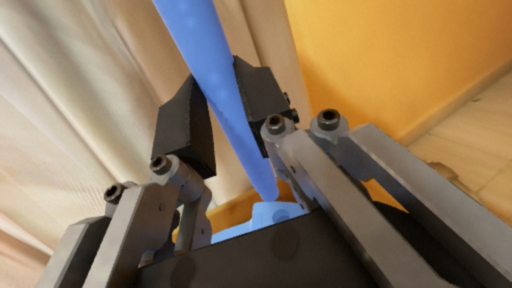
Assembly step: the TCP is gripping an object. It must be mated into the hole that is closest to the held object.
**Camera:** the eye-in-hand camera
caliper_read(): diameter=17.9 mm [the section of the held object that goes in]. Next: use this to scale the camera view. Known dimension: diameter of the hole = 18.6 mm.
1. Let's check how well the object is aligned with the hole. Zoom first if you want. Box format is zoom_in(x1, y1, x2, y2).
zoom_in(210, 120, 340, 250)
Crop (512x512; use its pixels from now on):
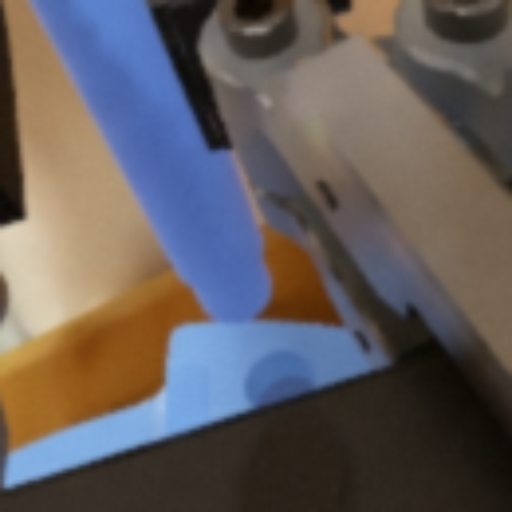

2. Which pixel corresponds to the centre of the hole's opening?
(279, 382)

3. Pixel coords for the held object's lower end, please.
(236, 291)

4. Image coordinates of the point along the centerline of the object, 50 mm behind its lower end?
(184, 174)

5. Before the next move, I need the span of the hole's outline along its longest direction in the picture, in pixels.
72 px

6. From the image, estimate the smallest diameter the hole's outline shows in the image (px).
63 px

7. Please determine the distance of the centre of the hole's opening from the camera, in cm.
22.0 cm

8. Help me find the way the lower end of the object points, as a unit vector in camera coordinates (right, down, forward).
[0.26, 0.64, 0.72]

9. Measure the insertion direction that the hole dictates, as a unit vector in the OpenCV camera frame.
[0.32, 0.76, 0.56]

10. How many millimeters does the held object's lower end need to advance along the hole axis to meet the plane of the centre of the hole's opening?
31 mm

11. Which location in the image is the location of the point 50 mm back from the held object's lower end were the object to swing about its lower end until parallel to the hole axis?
(168, 141)

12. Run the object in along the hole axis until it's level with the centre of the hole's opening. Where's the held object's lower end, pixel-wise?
(268, 363)

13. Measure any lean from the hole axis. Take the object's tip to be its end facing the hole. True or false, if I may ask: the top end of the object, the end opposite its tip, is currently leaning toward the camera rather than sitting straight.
True

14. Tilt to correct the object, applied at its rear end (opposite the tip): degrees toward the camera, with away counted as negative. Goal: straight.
-12°

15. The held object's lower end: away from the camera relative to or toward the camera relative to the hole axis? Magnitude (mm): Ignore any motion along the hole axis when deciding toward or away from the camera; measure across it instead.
Away, 6 mm

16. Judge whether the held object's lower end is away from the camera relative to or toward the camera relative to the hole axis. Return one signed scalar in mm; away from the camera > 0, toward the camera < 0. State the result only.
6

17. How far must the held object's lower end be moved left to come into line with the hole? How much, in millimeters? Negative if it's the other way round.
-1
